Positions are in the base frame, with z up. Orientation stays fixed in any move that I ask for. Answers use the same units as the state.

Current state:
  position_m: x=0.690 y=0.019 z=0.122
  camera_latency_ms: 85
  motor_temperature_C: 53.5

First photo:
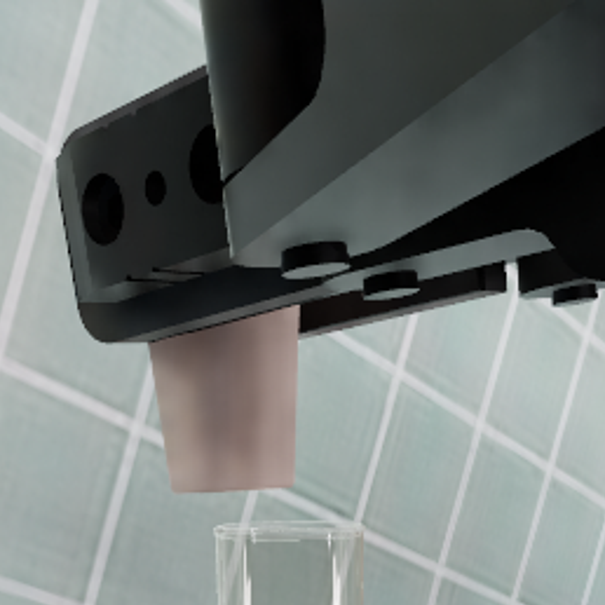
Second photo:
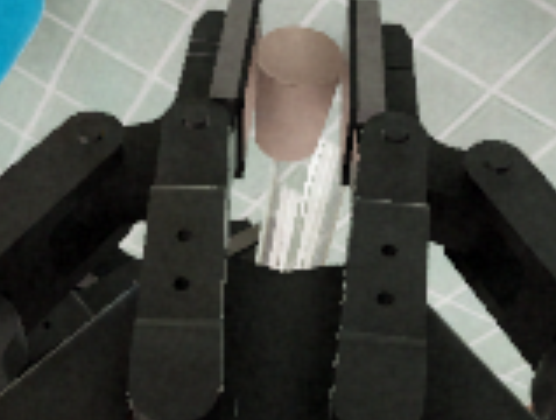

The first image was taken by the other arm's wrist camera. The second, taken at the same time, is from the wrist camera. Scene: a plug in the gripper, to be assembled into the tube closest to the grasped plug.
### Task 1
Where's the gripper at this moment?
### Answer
x=0.690 y=0.019 z=0.122
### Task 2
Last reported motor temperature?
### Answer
53.5 C
